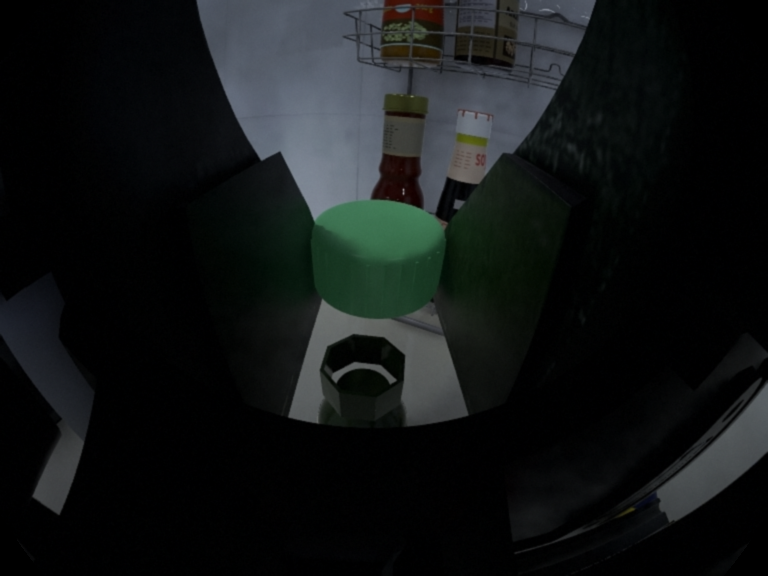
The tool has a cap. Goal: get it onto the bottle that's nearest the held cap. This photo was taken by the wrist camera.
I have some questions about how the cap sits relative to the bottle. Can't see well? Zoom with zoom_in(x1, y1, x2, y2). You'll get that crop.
zoom_in(210, 150, 530, 470)
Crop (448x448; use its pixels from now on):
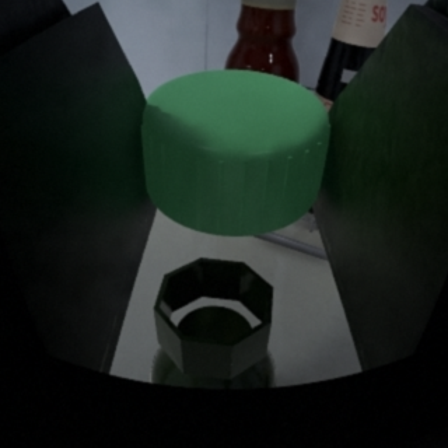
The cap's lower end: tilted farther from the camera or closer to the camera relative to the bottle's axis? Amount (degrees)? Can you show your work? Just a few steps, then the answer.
If it were straight, the cap would be seen about 58° from end-on
It's seen about 54° from end-on
Its back end leans 58 - 54 = 4° closer to the camera, so its lower end points farther from the camera
Final answer: 4° farther
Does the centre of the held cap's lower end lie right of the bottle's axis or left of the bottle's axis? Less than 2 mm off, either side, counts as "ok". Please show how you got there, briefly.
Lower end at (232, 178), bottle at (215, 297)
Gap along the axis ≈ 33.3 mm
Pushed straight on, it lands at (226, 288)
Its miss has a component of 10.8 px right
Scale that way ≈ 3.92 px/mm
Offset = 10.8 / 3.92 = 2.8 mm
Final answer: Right
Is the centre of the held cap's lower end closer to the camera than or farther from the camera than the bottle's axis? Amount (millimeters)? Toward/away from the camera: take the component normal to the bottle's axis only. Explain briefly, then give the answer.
Lower end at (232, 178), bottle at (215, 297)
Gap along the axis ≈ 33.3 mm
Pushed straight on, it lands at (226, 288)
Its miss has a component of 9.9 px farther from the camera
Scale that way ≈ 2.84 px/mm
Offset = 9.9 / 2.84 = 3.5 mm
Final answer: 3.5 mm farther
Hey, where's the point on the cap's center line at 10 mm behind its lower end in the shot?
(234, 137)
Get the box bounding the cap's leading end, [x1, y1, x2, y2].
[145, 134, 318, 238]
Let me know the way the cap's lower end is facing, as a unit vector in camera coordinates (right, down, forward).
[-0.06, 0.79, 0.61]
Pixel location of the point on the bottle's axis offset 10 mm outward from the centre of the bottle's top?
(216, 269)
